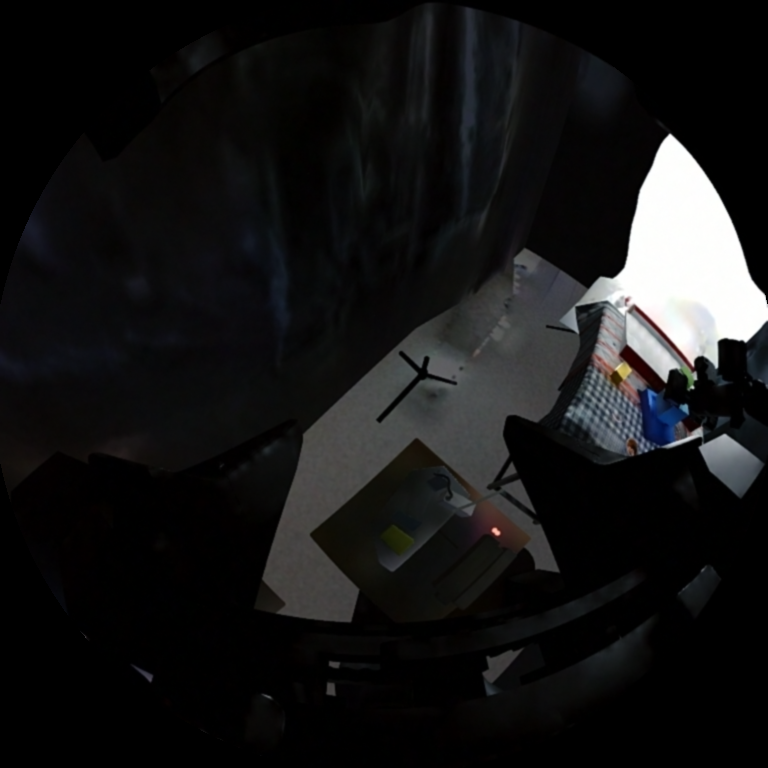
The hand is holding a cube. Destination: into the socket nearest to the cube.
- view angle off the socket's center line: 62°
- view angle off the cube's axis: 61°
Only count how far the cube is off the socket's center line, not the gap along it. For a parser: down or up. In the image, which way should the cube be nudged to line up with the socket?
up
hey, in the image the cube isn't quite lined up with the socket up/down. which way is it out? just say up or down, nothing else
down
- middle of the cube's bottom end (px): [663, 411]
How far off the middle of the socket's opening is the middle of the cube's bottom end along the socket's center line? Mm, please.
Hard to tell at this size: about 0 to 29 mm. A closer look would settle it.
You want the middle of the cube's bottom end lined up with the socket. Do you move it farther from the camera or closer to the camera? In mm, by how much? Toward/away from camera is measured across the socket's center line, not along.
Unclear from this view: somewhere between 20.0 mm closer and 3.0 mm farther. A closer look or another angle would help.
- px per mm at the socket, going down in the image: 0.4
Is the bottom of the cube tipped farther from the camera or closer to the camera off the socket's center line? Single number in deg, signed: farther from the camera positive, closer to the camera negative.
2
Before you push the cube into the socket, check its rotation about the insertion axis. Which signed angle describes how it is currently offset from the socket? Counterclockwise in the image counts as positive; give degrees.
-7°
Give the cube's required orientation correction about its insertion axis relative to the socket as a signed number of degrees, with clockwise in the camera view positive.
-7°
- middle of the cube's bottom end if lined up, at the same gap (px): [662, 408]
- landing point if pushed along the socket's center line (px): [661, 413]
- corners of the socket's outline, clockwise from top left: [650, 394], [664, 402], [668, 426], [654, 418]
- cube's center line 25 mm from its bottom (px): [670, 406]
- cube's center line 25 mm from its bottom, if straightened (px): [671, 406]
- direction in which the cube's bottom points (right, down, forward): [0.02, 0.53, 0.85]
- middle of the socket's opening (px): [660, 410]
